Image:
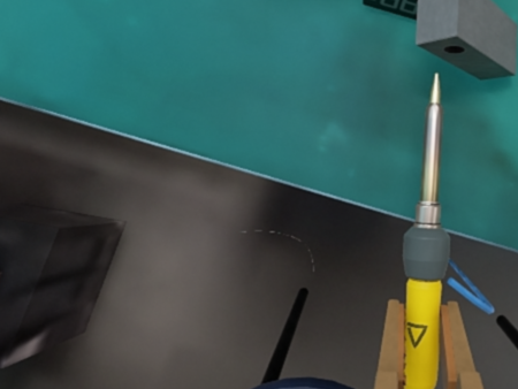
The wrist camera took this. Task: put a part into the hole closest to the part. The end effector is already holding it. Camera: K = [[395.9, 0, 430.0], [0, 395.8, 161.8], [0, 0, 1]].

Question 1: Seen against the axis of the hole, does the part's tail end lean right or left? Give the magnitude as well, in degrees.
Left, 1°
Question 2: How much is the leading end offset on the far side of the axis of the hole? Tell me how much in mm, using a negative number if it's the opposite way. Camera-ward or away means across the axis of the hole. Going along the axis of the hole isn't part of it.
0.3
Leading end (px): (436, 72)
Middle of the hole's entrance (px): (454, 49)
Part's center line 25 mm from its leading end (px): (433, 129)
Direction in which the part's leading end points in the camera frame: [0.06, -1.00, 0.07]
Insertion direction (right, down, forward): [0.04, -1.00, 0.07]
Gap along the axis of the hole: 10.5 mm
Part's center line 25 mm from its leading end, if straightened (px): (434, 129)
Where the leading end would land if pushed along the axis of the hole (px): (437, 49)
